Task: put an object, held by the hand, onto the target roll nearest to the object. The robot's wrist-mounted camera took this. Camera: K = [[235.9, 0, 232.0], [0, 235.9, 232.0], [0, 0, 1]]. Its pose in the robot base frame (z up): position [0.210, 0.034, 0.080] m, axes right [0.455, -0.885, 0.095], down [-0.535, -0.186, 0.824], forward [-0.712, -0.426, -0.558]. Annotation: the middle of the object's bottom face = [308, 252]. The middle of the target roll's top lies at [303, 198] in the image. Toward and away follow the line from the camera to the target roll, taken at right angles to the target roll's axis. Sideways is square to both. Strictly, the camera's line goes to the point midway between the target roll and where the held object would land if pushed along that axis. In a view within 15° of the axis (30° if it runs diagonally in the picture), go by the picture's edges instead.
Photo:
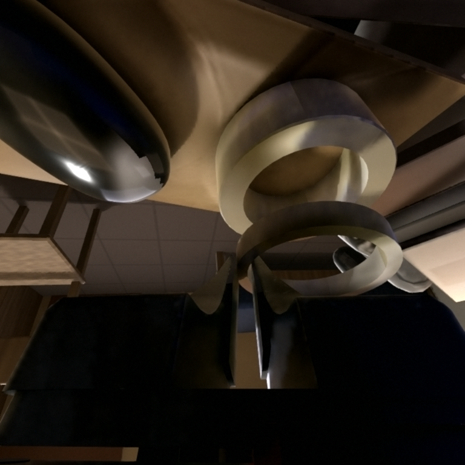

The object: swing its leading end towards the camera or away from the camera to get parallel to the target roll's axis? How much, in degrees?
Towards, 6°
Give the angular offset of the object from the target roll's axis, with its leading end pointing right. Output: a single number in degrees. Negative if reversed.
6
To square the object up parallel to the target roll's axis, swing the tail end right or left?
Right
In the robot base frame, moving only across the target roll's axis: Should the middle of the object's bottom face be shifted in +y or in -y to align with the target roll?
+y
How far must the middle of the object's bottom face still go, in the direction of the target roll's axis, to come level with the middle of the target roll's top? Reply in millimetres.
31.8 mm
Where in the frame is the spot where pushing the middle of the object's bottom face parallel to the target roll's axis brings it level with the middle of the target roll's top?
[296, 212]
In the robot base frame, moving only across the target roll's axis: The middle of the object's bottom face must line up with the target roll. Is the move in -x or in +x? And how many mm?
+x, 13.7 mm
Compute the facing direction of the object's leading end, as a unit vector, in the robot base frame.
[0.01, -0.15, -0.99]
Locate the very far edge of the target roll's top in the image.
[314, 237]
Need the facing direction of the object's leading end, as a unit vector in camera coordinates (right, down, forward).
[0.04, -0.79, 0.61]
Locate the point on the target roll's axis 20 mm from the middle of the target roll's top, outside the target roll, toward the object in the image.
[312, 223]
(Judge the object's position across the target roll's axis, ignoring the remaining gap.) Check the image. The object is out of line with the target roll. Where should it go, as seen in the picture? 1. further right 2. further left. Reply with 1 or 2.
1
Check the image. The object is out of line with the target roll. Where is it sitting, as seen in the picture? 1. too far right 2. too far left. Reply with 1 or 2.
2
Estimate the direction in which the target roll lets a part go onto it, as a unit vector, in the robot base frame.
[0.00, 0.00, -1.00]
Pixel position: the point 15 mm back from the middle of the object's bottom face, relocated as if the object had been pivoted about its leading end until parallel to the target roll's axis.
[315, 275]
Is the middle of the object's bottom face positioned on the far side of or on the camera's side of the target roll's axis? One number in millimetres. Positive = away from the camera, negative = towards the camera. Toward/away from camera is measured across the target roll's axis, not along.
12.9
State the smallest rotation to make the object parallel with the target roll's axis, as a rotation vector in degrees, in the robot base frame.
[8, 0, 0]
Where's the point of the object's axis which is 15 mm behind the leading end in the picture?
[312, 274]
